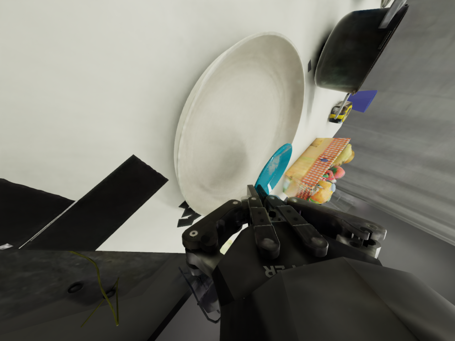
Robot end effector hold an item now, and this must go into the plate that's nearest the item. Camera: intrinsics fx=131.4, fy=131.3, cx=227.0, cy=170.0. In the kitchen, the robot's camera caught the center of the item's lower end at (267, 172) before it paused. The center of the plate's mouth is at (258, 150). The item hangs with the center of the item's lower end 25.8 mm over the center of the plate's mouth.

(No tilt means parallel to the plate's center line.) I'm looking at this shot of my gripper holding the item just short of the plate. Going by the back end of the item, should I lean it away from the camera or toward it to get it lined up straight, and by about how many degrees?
Toward the camera, 5°
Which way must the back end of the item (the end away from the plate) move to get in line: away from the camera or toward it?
Toward it
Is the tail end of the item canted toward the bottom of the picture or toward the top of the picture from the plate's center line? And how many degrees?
1 deg down
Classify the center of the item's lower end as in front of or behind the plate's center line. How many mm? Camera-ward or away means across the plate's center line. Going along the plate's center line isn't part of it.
Can't tell exactly from this view: probably between 2 mm behind and 15 mm behind. I'd look again from closer, or from another side.
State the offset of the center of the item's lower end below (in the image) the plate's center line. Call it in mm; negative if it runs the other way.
+23
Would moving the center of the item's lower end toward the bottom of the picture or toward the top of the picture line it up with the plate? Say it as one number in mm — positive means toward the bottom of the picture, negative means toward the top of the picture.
-23
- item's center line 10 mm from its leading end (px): (273, 175)
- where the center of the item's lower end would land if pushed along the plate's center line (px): (253, 164)
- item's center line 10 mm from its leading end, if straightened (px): (273, 175)
